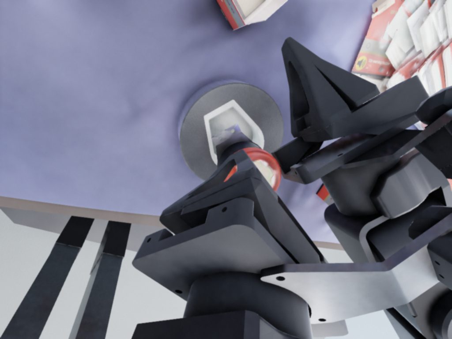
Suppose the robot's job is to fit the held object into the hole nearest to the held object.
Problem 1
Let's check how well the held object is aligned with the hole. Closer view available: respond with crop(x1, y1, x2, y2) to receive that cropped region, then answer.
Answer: crop(170, 90, 290, 210)
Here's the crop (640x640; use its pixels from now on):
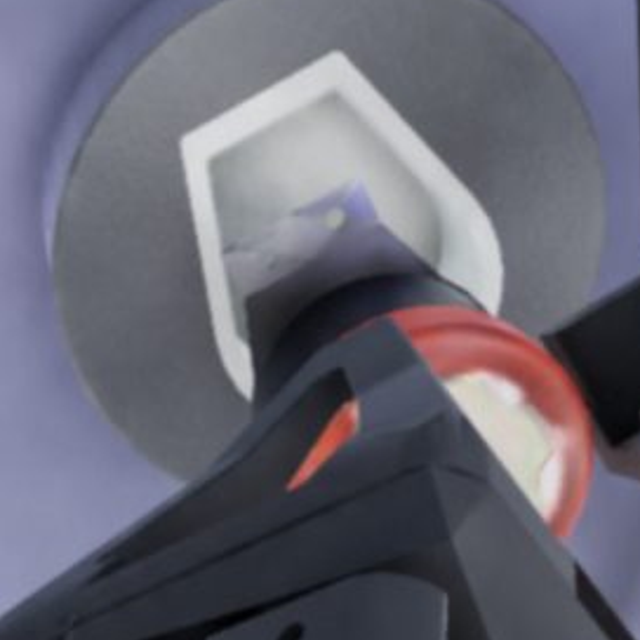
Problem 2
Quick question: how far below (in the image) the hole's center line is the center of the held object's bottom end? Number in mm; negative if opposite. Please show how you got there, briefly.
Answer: Leading end at (366, 365), hole at (344, 268)
Gap along the axis ≈ 30.0 mm
Pushed straight in, it lands at (324, 307)
Its miss has a component of 36.4 px down in the image
Scale that way ≈ 4.46 px/mm
Offset = 36.4 / 4.46 = 8.2 mm
Answer: +8.2
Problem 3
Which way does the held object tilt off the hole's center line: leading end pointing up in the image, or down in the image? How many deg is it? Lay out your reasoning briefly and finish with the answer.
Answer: Leading end at (366, 365)
10 mm back along its center line: (379, 383)
If it were straight, that would be at (382, 388)
The difference has a component of 4.7 px up in the image
At about 4.97 px/mm, that's 4.7 / 4.97 = 0.9 mm
Its back end leans asin(0.9 / 10) = 5° that way, so its leading end points down in the image
Answer: down, 5°
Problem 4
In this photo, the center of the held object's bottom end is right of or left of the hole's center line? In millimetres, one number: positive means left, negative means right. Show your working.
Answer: Leading end at (366, 365), hole at (344, 268)
Gap along the axis ≈ 30.0 mm
Pushed straight in, it lands at (324, 307)
Its miss has a component of 19.9 px left
Scale that way ≈ 4.59 px/mm
Offset = 19.9 / 4.59 = 4.3 mm
Answer: +4.3
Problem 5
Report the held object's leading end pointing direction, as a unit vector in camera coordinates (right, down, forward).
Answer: [-0.18, -0.38, 0.91]
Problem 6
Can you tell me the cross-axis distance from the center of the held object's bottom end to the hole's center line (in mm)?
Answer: 9.2 mm
